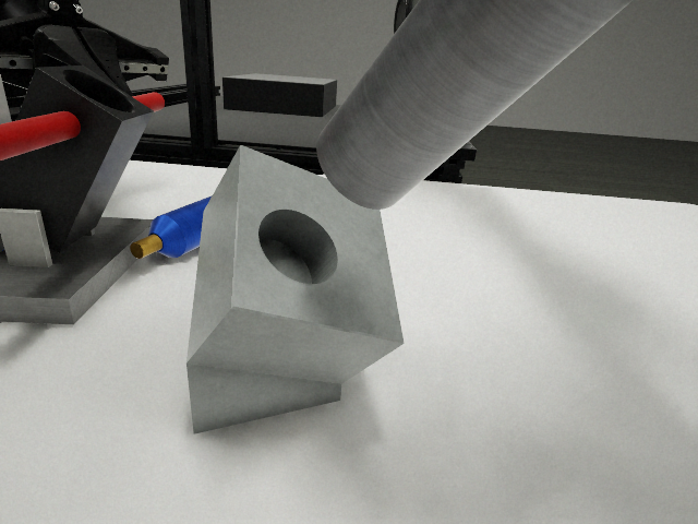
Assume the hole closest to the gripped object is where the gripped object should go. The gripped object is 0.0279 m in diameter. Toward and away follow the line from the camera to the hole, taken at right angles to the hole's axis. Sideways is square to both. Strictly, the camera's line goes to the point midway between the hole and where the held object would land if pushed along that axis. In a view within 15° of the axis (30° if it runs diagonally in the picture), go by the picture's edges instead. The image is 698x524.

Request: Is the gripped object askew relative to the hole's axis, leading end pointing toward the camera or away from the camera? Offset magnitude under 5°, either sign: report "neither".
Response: away
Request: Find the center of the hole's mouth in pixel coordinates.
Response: (299, 245)
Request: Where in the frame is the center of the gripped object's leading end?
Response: (359, 167)
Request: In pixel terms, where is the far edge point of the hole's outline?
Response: (318, 223)
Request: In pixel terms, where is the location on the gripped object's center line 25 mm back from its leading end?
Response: (415, 107)
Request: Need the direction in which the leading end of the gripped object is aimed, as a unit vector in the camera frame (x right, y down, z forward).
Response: [-0.51, 0.41, 0.76]
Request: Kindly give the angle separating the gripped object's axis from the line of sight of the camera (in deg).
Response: 50
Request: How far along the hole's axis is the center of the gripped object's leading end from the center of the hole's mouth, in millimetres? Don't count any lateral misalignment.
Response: 35.3 mm
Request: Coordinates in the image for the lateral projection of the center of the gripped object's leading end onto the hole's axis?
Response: (360, 174)
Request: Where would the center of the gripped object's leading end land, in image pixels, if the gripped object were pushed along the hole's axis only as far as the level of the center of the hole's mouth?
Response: (299, 238)
